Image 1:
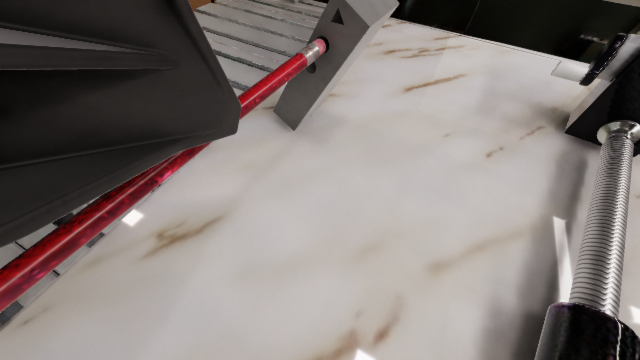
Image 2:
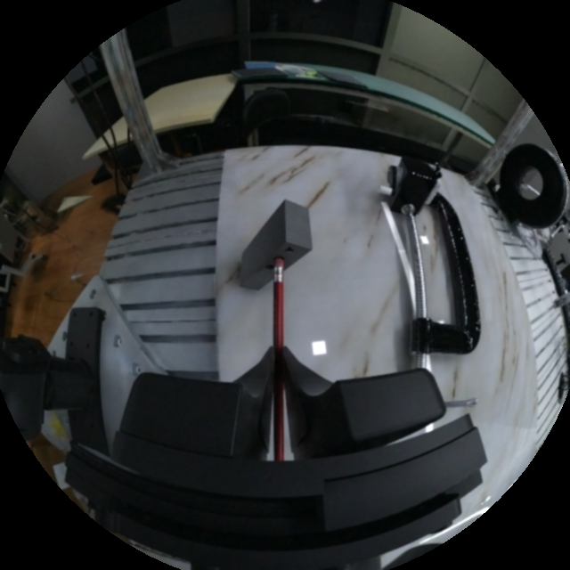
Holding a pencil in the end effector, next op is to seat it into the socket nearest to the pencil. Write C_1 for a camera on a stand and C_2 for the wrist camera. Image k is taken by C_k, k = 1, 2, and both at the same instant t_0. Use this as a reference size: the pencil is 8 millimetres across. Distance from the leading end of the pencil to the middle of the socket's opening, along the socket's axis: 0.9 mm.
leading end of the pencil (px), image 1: [321, 45]
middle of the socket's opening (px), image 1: [322, 44]
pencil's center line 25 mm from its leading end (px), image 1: [294, 65]
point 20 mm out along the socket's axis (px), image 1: [301, 59]
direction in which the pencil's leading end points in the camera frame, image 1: [0.52, -0.69, 0.50]
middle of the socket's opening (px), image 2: [278, 258]
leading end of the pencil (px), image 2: [278, 259]
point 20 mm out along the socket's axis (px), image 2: [278, 282]
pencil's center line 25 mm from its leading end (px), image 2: [278, 290]
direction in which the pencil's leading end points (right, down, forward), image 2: [-0.01, -0.94, 0.33]
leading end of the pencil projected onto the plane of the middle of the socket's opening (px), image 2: [278, 258]
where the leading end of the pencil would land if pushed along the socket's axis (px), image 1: [322, 44]
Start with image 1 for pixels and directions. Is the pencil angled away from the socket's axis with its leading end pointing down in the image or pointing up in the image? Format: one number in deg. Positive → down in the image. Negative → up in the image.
-1.5
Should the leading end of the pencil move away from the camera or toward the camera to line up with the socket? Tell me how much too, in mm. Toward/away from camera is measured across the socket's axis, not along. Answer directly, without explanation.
0.1 mm toward
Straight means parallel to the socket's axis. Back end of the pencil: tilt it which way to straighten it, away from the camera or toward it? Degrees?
Toward the camera, 2.1°
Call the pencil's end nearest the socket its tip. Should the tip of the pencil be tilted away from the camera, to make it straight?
Yes
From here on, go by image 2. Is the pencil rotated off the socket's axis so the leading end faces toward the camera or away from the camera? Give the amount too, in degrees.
2.5 deg toward
